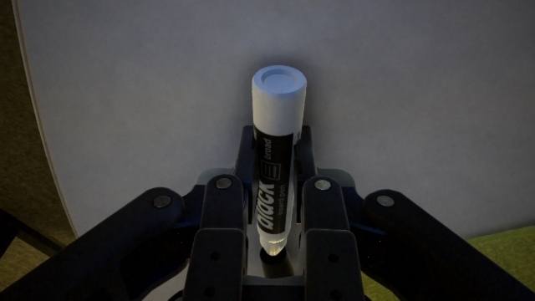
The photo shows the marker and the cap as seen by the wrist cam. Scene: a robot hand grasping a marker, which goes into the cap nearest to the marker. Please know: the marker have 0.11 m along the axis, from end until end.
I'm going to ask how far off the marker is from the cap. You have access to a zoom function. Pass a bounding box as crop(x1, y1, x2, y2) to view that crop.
crop(200, 190, 300, 290)
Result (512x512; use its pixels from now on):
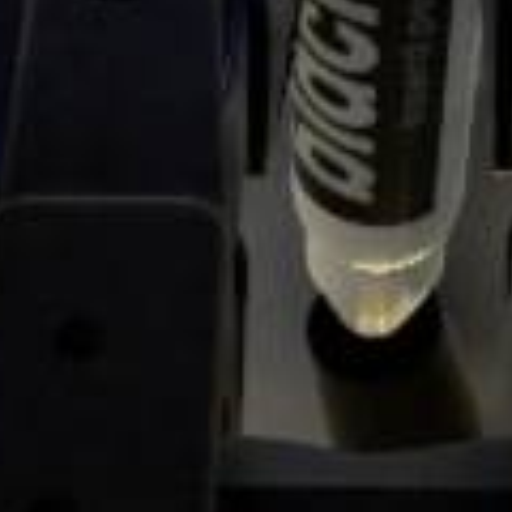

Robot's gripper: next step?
Swing the marker's rear end 10 deg left and 5 deg farther from the camera, pivoting on its leading end. Move the marker 0.06 cm left and 0.14 cm closer to the camera. Then guide it straight in.

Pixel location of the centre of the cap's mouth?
(374, 322)

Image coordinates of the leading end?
(373, 302)

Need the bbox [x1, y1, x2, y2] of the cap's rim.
[307, 264, 440, 384]

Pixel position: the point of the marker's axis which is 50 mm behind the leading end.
(384, 10)

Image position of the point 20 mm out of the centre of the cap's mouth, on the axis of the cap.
(341, 215)

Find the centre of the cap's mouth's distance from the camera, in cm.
20.2 cm

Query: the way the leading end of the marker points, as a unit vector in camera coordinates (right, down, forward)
[-0.01, 0.72, 0.70]

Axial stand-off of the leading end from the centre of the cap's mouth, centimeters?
0.16 cm

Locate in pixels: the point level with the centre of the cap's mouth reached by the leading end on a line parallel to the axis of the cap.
(375, 310)
